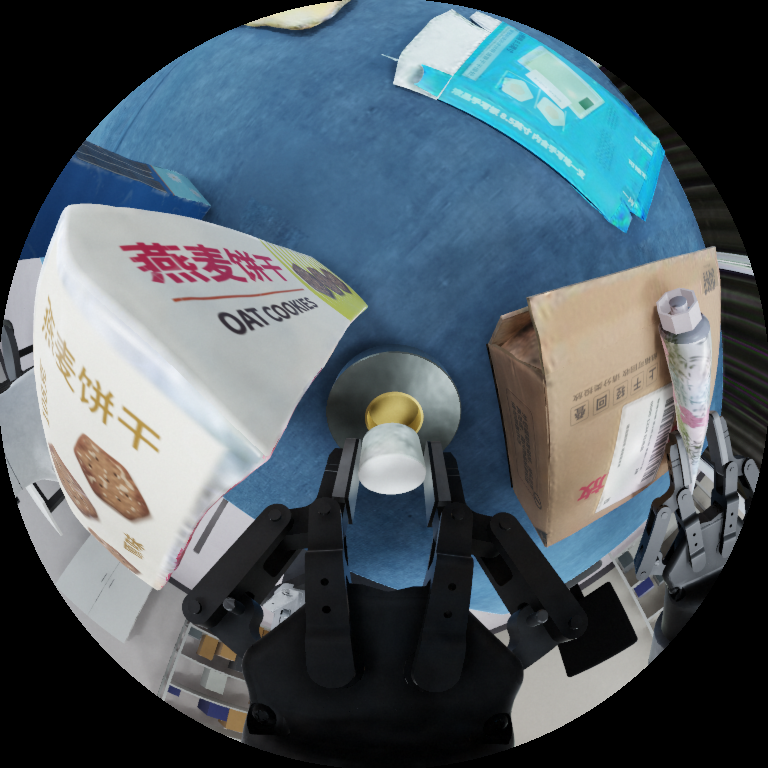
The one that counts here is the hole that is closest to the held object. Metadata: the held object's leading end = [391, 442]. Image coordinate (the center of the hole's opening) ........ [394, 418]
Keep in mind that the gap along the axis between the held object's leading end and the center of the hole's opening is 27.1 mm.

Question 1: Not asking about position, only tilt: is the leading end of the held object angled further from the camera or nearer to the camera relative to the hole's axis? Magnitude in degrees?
nearer, 13 degrees
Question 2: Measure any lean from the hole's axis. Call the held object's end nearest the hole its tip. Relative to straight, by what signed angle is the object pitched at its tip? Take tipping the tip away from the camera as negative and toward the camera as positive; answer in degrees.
+13°
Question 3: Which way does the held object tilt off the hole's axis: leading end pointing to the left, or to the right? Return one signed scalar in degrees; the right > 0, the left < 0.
0
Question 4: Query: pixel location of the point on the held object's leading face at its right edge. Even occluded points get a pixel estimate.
[419, 441]
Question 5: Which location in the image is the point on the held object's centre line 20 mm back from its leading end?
[392, 472]
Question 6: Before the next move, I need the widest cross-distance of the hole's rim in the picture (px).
54 px
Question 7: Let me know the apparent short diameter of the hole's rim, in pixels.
47 px
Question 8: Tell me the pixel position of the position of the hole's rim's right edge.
[421, 417]
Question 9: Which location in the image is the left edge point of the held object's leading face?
[362, 443]
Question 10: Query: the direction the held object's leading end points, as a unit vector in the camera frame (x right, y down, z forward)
[-0.01, -0.57, 0.82]
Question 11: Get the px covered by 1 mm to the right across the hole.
1.6
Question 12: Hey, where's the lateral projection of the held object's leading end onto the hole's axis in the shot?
[395, 442]
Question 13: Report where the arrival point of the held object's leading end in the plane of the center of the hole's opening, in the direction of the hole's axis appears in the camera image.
[390, 418]
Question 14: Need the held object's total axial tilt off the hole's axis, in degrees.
13 degrees
